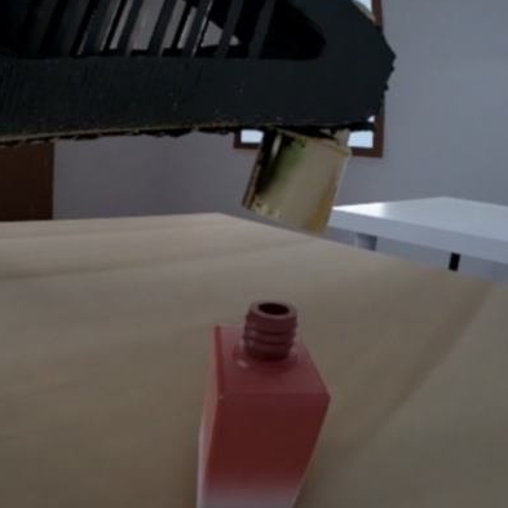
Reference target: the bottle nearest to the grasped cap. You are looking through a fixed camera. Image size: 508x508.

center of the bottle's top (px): (273,308)
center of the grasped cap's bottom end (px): (283,217)
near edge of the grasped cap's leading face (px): (282,223)
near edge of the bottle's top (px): (272,318)
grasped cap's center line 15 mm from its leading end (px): (306,143)
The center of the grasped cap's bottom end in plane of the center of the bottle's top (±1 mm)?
no
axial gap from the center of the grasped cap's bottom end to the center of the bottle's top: 19 mm
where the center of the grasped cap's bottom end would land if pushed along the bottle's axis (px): (271,308)
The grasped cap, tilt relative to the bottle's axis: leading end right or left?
left
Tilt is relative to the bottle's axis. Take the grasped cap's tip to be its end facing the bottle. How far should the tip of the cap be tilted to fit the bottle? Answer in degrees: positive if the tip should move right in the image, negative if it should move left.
+13°
